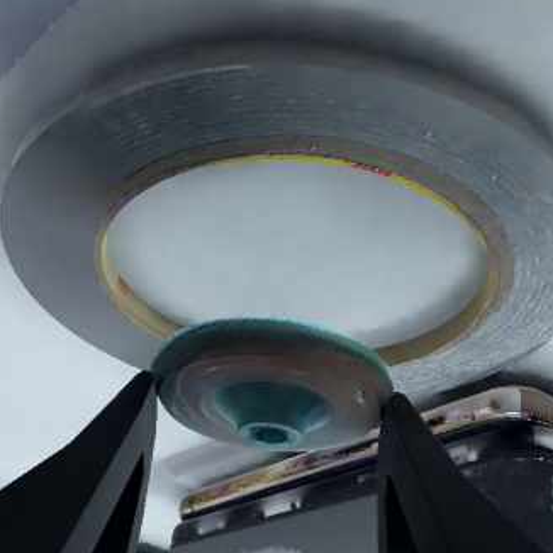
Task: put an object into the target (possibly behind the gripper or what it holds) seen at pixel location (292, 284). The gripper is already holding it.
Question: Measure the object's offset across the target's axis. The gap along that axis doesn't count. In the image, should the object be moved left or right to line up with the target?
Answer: Right
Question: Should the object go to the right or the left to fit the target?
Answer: It should go to the right.
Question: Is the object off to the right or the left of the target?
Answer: It's off to the left.
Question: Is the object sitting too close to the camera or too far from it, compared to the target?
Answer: Too close
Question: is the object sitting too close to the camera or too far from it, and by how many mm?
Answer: too close to the camera, 8.5 mm
